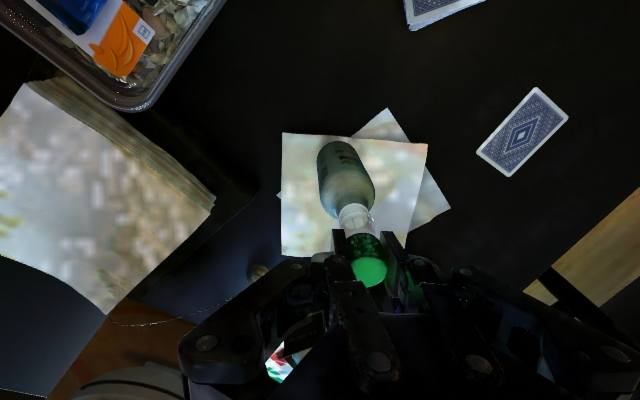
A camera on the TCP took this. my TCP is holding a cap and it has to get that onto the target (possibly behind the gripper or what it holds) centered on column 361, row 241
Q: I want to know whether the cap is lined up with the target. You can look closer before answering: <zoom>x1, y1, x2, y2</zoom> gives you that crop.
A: <zoom>320, 190, 420, 290</zoom>
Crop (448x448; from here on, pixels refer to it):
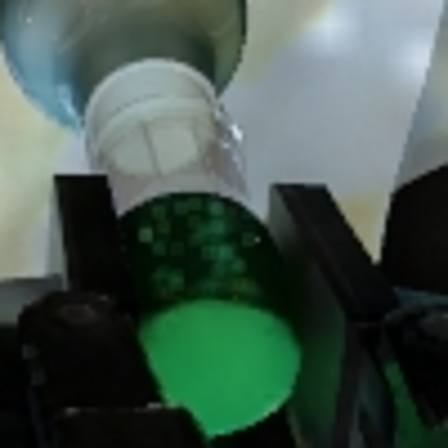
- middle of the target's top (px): (186, 231)
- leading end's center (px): (182, 265)
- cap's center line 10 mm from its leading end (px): (194, 315)
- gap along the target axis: 11.9 mm
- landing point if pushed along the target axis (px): (167, 214)
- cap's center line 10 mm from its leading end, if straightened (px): (195, 313)
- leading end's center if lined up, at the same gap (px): (201, 283)
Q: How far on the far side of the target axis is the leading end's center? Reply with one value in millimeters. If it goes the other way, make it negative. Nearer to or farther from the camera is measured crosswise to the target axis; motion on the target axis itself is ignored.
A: -3.8
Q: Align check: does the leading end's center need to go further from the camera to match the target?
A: yes
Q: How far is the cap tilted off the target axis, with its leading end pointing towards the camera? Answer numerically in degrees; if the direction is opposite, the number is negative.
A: 1
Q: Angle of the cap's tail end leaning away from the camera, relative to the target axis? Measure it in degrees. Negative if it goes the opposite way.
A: 1
